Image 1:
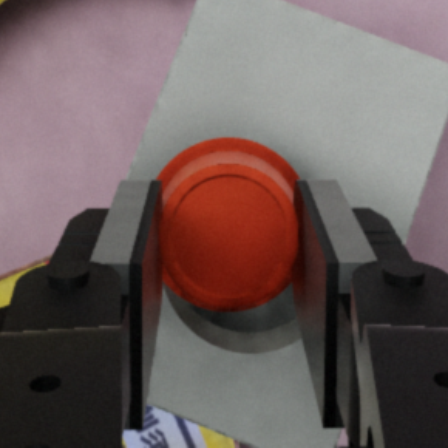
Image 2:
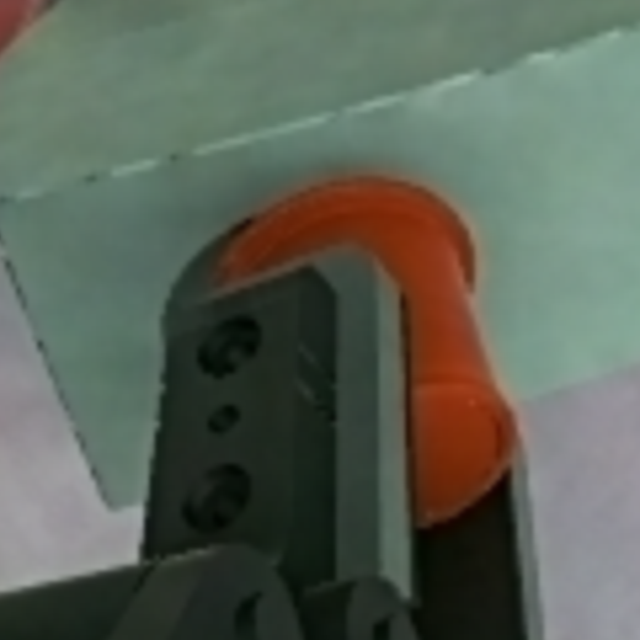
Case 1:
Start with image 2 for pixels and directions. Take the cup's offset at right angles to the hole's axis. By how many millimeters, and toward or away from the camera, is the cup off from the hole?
6 mm toward the camera.
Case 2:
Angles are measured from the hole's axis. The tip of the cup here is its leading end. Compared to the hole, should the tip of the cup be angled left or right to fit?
Right.
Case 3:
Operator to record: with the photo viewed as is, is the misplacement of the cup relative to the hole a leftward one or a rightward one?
Rightward
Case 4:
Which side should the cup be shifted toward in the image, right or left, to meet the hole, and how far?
Left, 5 mm
